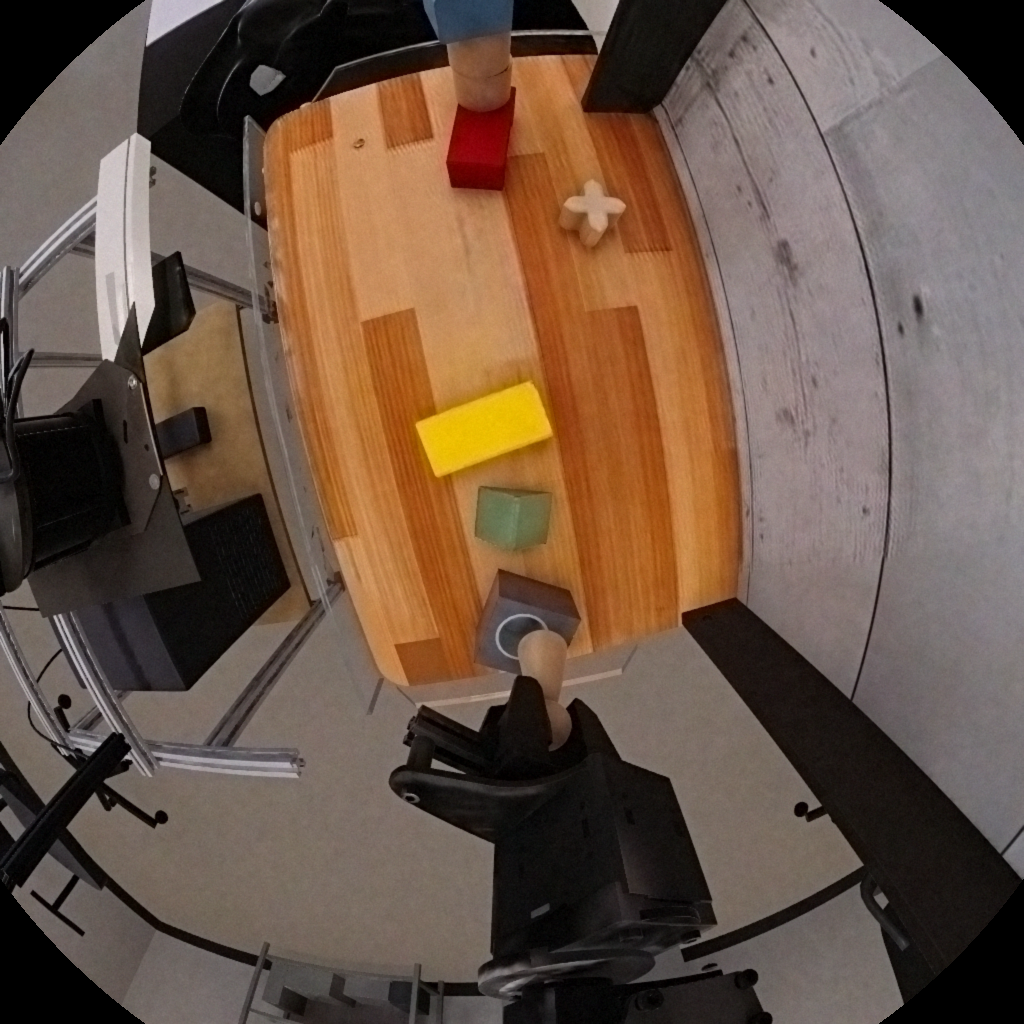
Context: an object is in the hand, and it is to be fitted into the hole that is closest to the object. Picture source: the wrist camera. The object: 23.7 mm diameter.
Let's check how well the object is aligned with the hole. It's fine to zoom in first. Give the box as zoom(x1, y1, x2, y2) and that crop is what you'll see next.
zoom(450, 600, 600, 750)
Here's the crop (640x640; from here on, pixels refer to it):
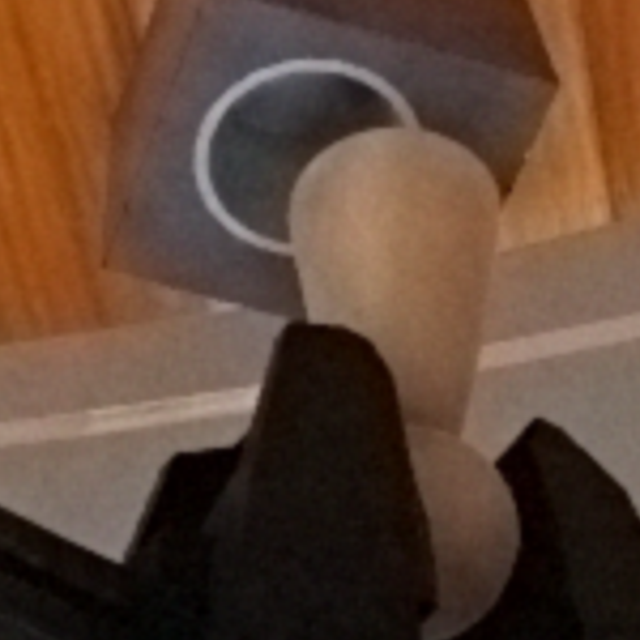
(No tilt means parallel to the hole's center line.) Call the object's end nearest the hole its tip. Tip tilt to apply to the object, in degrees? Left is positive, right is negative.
+5°
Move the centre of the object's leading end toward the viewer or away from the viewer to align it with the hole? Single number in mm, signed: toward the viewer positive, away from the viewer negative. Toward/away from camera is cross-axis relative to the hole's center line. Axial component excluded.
-1.9
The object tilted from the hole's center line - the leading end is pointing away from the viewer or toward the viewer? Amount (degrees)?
Toward, 3°
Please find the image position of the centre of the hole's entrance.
[309, 160]
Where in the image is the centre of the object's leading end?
[394, 214]
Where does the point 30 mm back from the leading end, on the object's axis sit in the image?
[401, 388]
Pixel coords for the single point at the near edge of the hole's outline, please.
[294, 71]
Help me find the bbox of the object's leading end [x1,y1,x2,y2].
[288, 126, 500, 296]
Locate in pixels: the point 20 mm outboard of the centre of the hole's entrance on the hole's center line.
[320, 249]
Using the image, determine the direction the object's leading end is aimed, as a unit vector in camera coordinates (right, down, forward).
[0.04, -0.30, 0.95]
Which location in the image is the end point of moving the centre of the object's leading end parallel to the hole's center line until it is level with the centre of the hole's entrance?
[379, 135]
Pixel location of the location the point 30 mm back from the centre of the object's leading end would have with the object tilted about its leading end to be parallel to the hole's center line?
[425, 372]
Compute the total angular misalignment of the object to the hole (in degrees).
6°
